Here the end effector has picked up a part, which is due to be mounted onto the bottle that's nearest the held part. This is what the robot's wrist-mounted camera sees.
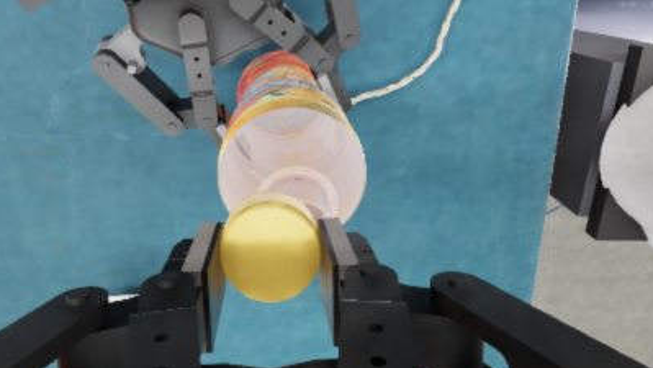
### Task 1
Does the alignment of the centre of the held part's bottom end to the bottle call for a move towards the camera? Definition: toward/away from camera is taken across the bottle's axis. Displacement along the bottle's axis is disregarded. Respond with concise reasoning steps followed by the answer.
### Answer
Leading end at (270, 236), bottle at (299, 231)
Gap along the axis ≈ 7.3 mm
Pushed straight on, it lands at (270, 226)
Its miss has a component of 7.2 px towards the camera
Scale that way ≈ 2.59 px/mm
Offset = 7.2 / 2.59 = 2.8 mm
=> No
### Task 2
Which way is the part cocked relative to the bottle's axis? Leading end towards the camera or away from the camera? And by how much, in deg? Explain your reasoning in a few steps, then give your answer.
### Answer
If it were straight, the part would be seen about 30° from end-on
It's seen about 13° from end-on
Its back end leans 30 - 13 = 17° towards the camera, so its leading end points away from the camera
=> Away, 17°
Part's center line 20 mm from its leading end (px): (270, 253)
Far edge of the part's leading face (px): (273, 282)
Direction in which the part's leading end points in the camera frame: [-0.03, -0.03, 1.00]
